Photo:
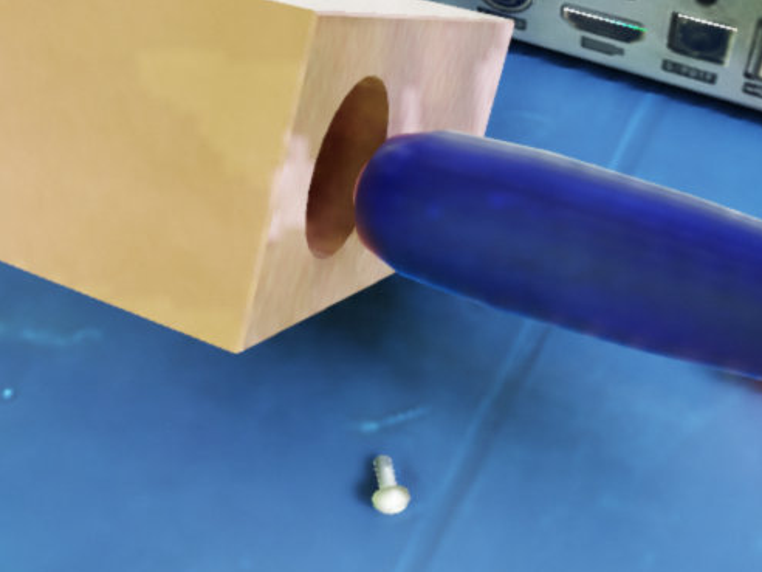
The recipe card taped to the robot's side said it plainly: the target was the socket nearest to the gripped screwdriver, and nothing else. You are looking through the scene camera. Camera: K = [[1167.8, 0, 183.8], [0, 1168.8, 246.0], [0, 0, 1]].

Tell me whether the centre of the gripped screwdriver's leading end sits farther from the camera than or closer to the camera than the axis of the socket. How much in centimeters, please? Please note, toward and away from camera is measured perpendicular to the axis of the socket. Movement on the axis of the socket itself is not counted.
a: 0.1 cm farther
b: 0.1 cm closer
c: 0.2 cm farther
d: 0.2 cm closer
c

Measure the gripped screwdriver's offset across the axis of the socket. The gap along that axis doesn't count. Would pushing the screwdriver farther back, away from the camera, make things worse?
Yes

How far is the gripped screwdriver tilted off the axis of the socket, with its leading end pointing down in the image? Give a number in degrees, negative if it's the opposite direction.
1

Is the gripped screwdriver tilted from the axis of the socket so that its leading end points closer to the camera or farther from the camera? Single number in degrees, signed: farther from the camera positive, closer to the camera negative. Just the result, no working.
9

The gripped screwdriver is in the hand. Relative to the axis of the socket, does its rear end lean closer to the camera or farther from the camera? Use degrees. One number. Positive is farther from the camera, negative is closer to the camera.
-9

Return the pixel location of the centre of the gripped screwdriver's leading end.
(369, 186)

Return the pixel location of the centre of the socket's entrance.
(348, 168)

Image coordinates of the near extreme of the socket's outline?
(316, 158)

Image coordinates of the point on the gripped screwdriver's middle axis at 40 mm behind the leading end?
(689, 281)

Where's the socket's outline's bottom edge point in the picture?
(320, 259)

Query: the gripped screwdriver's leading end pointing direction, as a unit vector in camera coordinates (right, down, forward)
[-0.77, -0.28, 0.57]

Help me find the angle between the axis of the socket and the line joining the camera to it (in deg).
71°

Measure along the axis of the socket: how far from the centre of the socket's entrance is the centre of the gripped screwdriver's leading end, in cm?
0.2 cm

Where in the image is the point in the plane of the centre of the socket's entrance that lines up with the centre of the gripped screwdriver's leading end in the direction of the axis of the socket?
(351, 181)
